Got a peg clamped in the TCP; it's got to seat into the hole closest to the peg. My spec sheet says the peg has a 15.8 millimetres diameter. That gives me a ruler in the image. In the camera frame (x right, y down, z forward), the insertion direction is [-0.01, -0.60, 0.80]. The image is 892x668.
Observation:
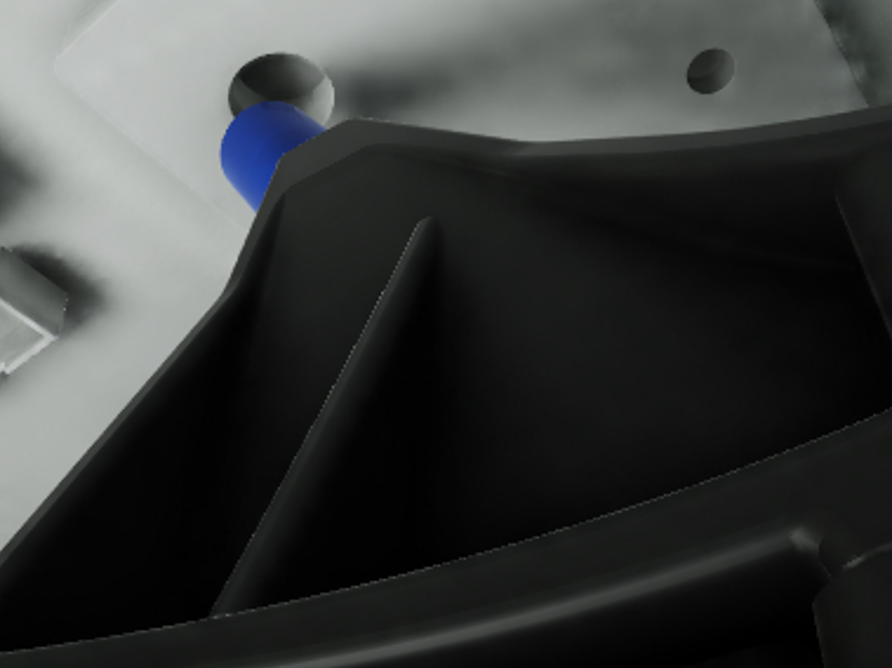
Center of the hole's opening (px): x=281, y=99
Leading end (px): x=268, y=149
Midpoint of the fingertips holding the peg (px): x=363, y=182
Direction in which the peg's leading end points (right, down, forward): [-0.35, -0.31, 0.88]
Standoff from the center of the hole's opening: 12.3 mm
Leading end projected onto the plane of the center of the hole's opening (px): x=270, y=106

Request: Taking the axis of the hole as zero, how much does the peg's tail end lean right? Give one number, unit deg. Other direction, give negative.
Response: +19

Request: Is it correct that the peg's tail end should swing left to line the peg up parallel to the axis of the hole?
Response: Yes

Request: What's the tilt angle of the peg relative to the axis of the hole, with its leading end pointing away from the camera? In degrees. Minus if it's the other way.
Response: +18

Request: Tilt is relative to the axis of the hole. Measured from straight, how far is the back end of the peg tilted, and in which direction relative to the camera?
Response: 18°, toward the camera

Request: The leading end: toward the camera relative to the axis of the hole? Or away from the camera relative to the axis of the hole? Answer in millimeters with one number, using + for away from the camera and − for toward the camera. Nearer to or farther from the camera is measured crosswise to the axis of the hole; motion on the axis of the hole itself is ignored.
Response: +1.6

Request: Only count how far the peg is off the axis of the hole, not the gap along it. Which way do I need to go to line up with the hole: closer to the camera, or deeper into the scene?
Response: Closer to the camera.
